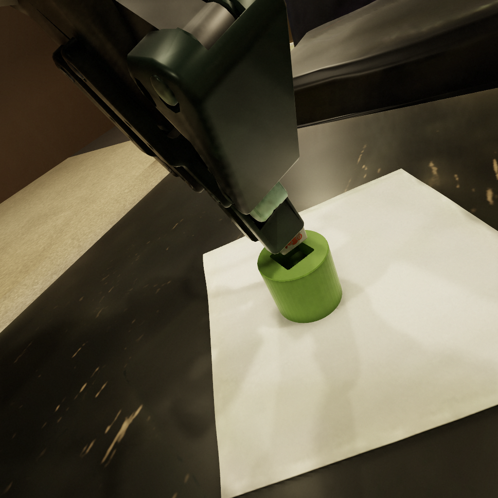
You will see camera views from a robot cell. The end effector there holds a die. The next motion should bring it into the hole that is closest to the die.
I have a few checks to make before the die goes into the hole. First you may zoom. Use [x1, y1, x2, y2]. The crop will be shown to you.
[240, 210, 340, 310]
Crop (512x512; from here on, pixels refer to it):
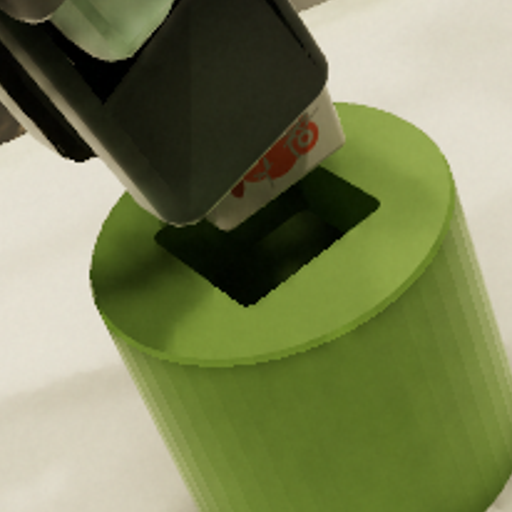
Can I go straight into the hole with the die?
No. Shift the die 6.5 mm to the near side. Then slide it straight in.
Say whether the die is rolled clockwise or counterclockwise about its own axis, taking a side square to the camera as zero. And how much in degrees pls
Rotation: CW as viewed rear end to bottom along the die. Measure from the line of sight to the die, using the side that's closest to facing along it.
counterclockwise, 23°
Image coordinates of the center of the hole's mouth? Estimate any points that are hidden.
[263, 221]
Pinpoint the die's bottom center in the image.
[245, 163]
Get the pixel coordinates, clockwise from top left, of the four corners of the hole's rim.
[149, 238], [278, 141], [385, 203], [247, 309]
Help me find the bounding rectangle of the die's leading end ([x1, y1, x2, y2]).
[144, 94, 352, 238]
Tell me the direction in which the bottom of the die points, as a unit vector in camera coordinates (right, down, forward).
[0.38, 0.73, 0.57]
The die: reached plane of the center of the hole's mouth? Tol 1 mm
no
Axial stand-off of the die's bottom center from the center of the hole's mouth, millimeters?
2.6 mm
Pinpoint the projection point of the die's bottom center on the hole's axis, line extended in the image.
[256, 201]
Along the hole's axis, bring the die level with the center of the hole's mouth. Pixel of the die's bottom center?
[253, 182]
